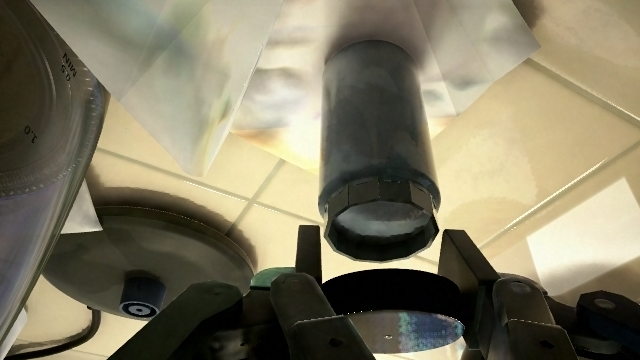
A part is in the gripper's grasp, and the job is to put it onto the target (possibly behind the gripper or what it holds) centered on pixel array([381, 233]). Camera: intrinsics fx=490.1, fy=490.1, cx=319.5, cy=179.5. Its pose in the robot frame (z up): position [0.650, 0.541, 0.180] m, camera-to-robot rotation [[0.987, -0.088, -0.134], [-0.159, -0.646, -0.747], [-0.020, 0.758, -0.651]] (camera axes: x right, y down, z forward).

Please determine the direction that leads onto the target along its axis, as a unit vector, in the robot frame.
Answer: [0.00, 0.00, -1.00]
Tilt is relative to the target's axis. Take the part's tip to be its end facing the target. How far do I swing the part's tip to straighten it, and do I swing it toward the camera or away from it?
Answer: 8°, away from the camera
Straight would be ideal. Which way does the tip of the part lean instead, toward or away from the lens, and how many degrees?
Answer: Toward the lens, 8°
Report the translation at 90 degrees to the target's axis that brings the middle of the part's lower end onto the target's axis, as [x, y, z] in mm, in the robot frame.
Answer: [0.0, 1.9, 0.0]
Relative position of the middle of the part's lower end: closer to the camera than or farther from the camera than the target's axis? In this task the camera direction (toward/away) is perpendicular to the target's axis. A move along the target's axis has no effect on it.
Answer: Farther
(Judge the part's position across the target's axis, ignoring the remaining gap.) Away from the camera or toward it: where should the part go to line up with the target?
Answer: Toward it
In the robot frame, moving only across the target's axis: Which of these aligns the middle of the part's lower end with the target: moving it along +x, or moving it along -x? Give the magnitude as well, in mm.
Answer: 0.0 mm
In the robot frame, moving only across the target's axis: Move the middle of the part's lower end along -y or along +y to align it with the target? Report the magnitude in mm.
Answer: +y, 1.9 mm
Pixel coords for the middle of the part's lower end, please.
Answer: (385, 295)
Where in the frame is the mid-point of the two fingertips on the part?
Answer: (378, 253)
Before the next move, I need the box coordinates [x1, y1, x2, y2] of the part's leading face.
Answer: [314, 267, 459, 317]
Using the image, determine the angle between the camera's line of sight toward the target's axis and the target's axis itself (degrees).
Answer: 56°
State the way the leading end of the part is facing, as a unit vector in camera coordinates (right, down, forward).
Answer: [0.02, -0.84, 0.54]
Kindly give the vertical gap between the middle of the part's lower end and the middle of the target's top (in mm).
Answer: 21.8 mm
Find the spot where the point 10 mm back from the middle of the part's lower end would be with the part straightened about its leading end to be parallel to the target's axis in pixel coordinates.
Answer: (388, 326)
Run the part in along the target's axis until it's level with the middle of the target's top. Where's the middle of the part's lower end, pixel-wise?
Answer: (381, 236)
